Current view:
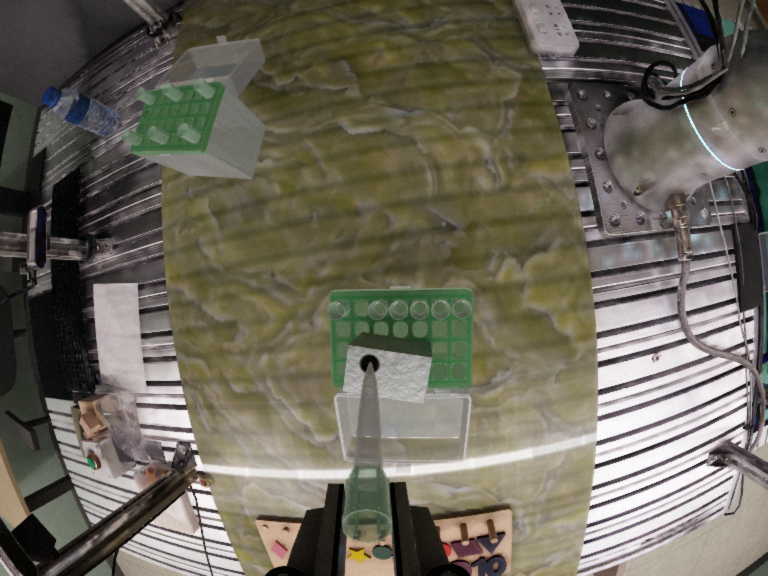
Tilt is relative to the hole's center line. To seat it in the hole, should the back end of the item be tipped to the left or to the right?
left
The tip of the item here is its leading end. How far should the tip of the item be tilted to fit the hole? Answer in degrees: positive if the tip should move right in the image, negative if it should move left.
+8°
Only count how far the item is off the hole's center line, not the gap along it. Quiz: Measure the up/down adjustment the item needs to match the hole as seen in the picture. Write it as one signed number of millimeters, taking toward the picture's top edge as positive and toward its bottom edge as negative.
-1.5 mm
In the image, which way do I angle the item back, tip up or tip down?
Tip down
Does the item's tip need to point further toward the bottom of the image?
Yes
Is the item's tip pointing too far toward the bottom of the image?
No
